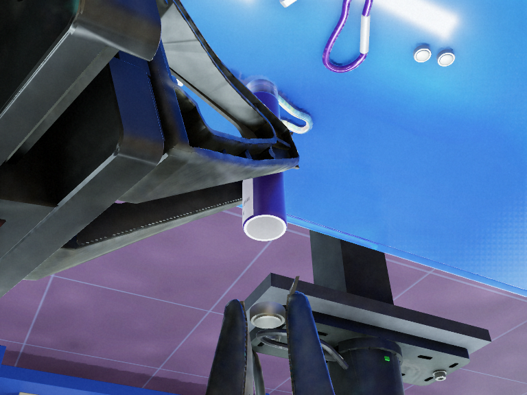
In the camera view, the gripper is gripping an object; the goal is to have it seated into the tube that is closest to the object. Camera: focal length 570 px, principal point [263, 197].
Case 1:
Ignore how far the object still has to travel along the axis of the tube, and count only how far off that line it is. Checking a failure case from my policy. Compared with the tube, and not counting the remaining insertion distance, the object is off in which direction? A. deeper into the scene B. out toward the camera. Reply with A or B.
B

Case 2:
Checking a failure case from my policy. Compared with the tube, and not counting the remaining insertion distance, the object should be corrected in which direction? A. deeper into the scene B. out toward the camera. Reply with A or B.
A

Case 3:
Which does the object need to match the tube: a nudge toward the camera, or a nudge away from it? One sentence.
It needs a nudge away from the camera.
